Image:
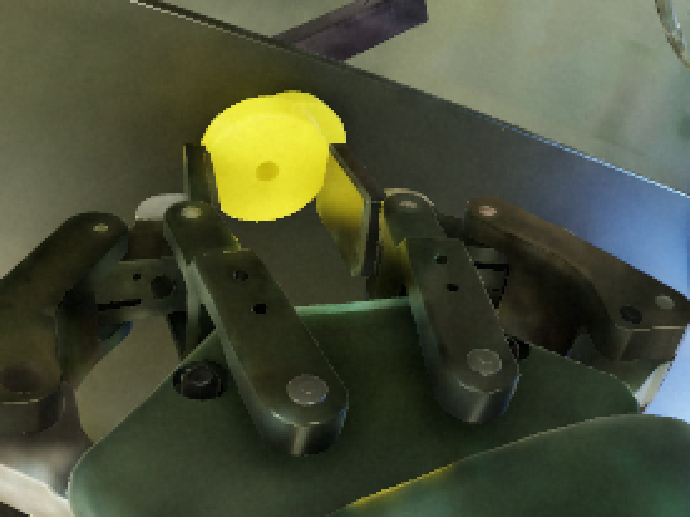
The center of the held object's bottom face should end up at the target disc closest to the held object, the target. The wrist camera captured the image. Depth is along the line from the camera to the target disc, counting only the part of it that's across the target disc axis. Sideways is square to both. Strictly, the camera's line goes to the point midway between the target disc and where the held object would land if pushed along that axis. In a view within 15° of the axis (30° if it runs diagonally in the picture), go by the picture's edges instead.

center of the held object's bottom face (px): (260, 150)
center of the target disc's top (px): (296, 157)
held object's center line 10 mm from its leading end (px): (267, 170)
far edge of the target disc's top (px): (323, 191)
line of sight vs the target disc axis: 37°
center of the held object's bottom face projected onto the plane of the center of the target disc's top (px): (253, 140)
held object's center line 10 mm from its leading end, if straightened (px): (273, 166)

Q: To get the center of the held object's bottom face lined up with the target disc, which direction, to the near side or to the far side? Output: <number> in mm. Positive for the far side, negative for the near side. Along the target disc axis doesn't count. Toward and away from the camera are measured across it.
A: 15.1

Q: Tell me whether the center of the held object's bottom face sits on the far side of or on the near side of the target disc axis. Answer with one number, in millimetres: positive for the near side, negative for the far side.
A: 15.1

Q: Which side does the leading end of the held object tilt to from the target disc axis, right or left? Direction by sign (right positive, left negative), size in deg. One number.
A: 11

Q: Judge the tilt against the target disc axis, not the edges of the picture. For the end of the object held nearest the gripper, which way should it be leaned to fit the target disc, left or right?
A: right
